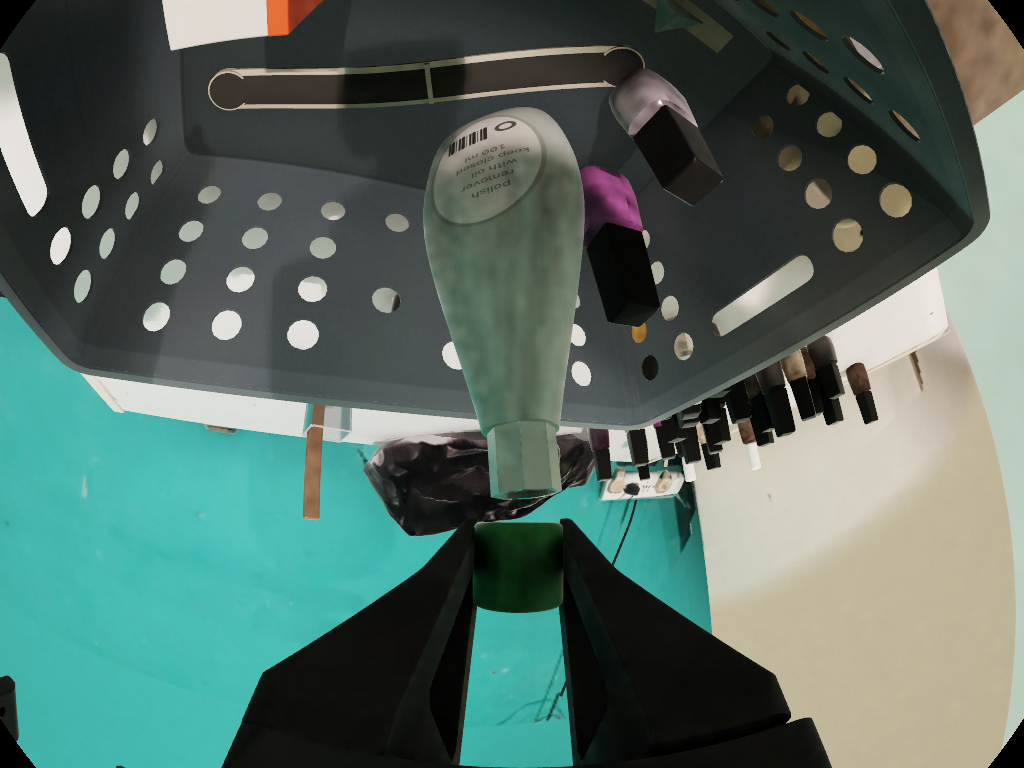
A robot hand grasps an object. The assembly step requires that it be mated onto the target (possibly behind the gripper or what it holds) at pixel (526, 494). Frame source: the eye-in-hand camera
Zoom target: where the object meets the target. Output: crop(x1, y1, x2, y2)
crop(440, 470, 610, 640)
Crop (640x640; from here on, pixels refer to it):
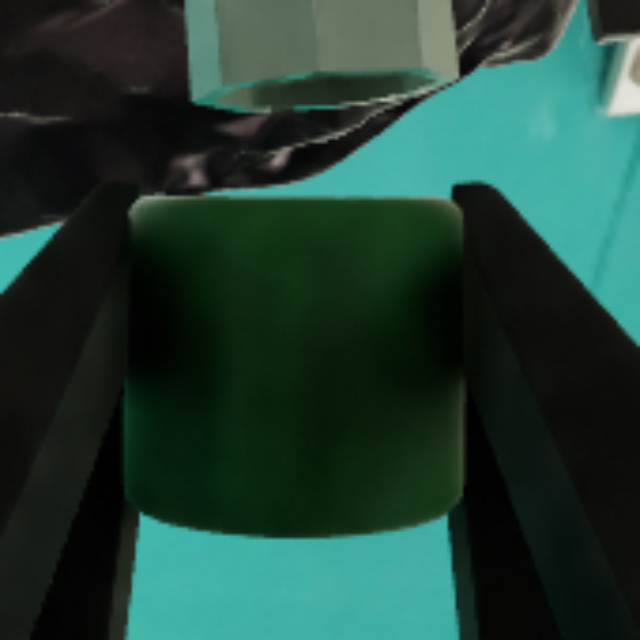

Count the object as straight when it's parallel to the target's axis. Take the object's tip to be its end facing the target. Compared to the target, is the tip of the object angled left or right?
Right.

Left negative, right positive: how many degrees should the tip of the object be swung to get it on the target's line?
-5°

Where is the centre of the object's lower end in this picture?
[295, 197]

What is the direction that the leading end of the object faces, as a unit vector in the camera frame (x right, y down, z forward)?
[0.01, -0.95, 0.33]

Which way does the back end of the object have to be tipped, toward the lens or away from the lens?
Toward the lens

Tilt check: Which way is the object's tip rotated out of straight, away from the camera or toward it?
The tip is rotated 4° toward the camera.

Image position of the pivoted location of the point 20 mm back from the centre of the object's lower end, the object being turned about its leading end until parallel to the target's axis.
[319, 485]

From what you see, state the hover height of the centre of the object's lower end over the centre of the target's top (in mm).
6.8 mm

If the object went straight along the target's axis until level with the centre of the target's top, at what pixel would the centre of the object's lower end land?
[288, 100]

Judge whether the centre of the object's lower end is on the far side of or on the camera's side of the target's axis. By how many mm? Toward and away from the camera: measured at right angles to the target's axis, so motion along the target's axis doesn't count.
far side, 2.5 mm

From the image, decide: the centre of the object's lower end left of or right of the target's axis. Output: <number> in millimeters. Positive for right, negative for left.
-2.6

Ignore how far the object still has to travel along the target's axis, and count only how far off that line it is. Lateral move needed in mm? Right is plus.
2.6 mm

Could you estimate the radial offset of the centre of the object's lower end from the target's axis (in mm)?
3.6 mm
